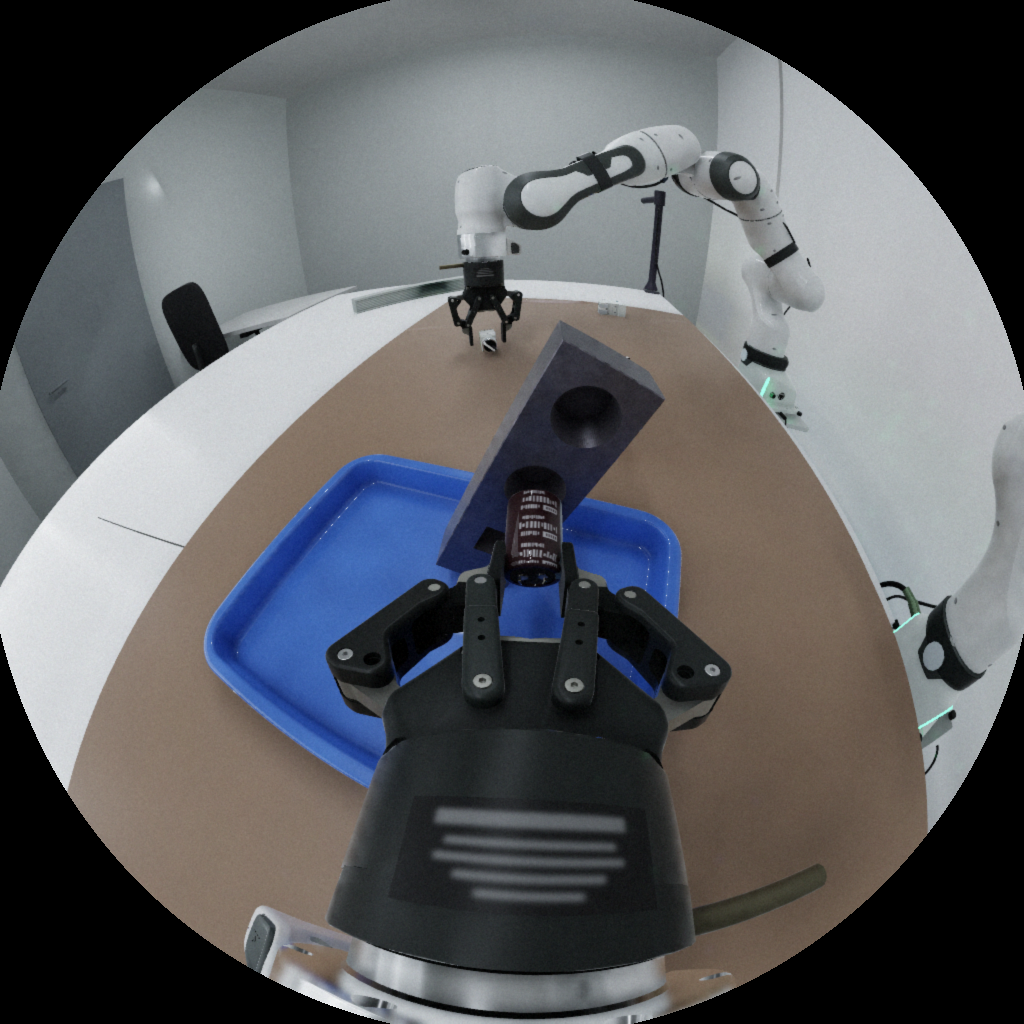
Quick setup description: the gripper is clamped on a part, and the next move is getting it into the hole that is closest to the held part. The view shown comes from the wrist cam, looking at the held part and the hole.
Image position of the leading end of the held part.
(534, 504)
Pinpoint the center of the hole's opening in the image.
(535, 490)
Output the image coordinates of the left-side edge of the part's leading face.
(507, 503)
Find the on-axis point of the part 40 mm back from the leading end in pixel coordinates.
(532, 570)
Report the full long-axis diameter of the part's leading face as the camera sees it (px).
54 px
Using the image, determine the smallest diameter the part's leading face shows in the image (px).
31 px
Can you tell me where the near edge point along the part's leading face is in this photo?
(535, 487)
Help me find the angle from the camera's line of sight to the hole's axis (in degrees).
41.1 degrees
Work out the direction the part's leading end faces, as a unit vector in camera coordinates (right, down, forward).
[0.06, -0.83, 0.55]
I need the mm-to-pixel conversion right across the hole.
1.8
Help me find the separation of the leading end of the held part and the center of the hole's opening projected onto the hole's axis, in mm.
6 mm
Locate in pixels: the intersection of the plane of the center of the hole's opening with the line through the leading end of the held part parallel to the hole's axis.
(535, 496)
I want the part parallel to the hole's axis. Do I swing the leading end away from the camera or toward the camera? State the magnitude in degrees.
Away, 12.0 degrees
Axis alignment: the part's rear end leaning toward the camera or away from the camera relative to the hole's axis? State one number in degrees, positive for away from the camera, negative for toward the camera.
+12.0
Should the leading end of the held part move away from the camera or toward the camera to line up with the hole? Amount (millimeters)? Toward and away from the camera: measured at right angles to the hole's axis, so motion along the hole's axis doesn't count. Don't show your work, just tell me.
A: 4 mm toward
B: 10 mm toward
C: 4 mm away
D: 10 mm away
A
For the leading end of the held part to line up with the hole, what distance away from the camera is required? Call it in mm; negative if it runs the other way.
-4
